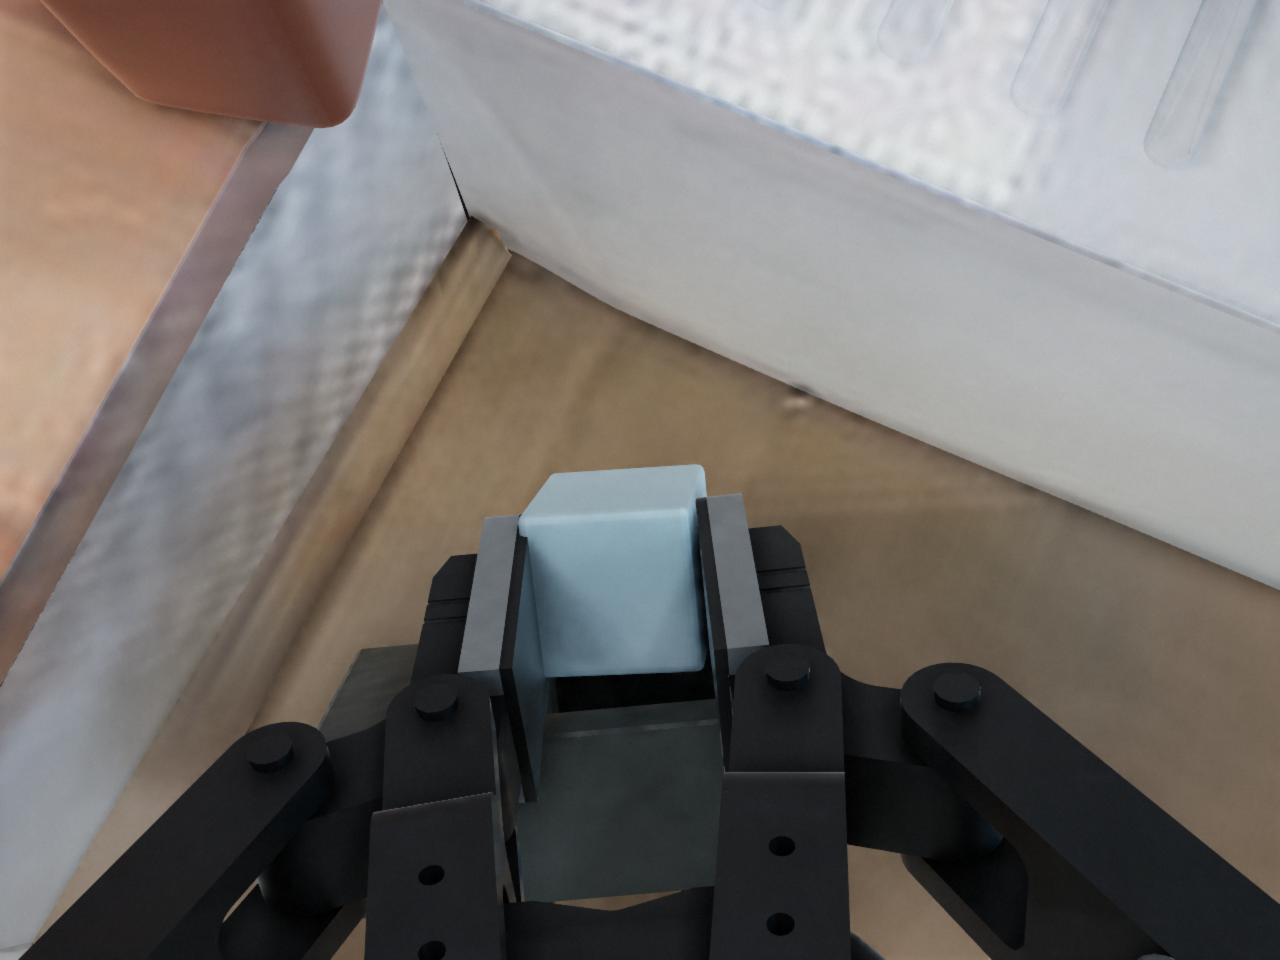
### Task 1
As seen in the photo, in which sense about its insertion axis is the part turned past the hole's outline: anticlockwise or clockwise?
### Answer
clockwise
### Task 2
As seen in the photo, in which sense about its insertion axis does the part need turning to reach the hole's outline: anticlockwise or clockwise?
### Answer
anticlockwise
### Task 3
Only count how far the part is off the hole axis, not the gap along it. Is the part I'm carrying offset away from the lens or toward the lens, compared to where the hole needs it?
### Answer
It's offset toward the lens.
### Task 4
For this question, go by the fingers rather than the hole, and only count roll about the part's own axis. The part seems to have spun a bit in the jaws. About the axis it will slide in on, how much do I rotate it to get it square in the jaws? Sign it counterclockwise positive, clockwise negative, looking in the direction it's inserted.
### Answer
7°
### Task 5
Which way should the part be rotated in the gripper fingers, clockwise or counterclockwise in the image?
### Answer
Counterclockwise
